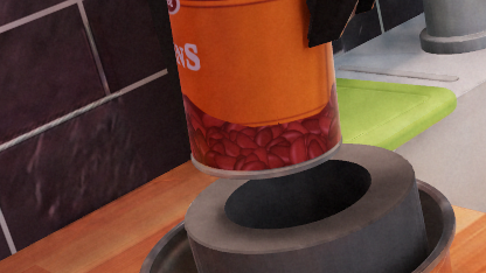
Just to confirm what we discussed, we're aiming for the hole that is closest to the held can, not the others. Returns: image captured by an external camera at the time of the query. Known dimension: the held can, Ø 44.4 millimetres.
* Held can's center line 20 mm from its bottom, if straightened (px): (250, 86)
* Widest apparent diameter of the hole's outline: 150 px
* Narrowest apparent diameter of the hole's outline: 62 px
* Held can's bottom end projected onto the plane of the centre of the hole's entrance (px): (280, 201)
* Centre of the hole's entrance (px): (297, 192)
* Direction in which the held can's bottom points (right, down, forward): [0.14, 0.92, 0.37]
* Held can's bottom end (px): (266, 150)
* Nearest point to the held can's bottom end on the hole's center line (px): (284, 140)

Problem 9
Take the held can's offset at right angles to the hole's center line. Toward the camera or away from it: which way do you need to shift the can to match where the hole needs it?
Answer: Away

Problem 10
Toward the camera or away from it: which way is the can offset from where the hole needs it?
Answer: Toward
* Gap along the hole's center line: 17 mm
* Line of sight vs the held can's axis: 69°

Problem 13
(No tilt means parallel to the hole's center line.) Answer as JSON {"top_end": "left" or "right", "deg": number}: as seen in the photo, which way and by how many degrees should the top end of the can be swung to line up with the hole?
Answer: {"top_end": "left", "deg": 6}

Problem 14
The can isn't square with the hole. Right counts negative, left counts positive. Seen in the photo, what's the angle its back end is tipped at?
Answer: -6°
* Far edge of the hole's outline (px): (289, 164)
